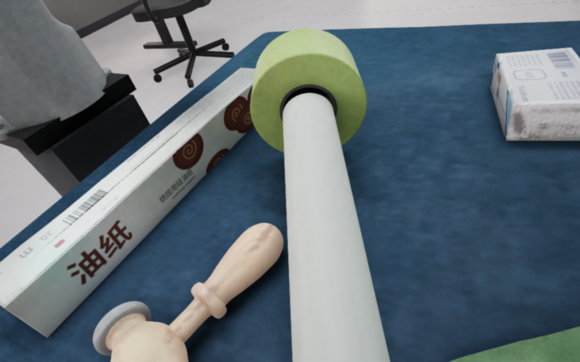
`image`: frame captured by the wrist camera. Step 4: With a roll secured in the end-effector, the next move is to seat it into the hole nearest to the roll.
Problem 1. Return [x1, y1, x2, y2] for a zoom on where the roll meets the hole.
[170, 40, 420, 290]
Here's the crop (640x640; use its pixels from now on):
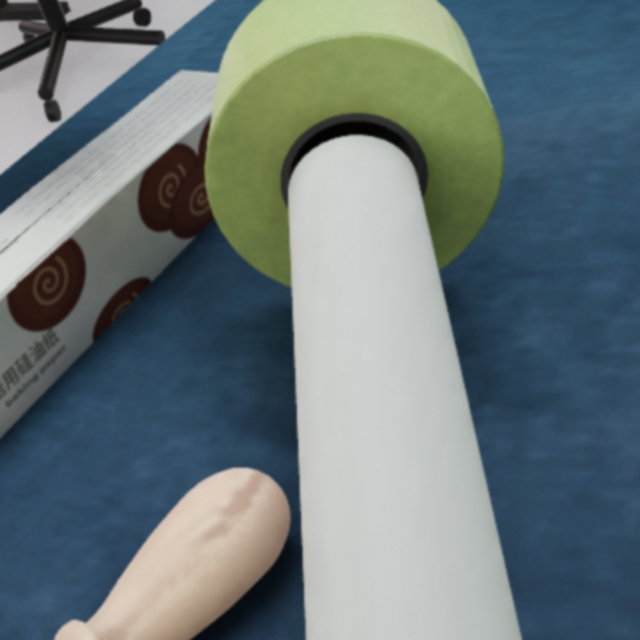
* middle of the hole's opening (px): (354, 181)
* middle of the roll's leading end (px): (353, 192)
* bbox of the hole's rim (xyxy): [288, 121, 419, 236]
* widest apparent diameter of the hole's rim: 131 px
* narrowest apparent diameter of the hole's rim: 114 px
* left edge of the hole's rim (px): (289, 189)
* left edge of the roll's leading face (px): (288, 200)
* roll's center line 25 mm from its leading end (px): (360, 250)
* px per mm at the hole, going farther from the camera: 3.1
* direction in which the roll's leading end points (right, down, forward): [-0.04, -0.72, 0.69]

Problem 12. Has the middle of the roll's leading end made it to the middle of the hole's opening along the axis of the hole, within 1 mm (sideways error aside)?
no
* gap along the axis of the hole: 0.0061 m
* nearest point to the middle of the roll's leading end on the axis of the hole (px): (355, 193)
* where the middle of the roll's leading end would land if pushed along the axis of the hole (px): (351, 180)

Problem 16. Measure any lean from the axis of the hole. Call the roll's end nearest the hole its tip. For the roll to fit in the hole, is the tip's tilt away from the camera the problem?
No

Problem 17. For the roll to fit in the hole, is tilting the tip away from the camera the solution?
Yes

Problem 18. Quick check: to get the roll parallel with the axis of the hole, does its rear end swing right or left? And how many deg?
1° left
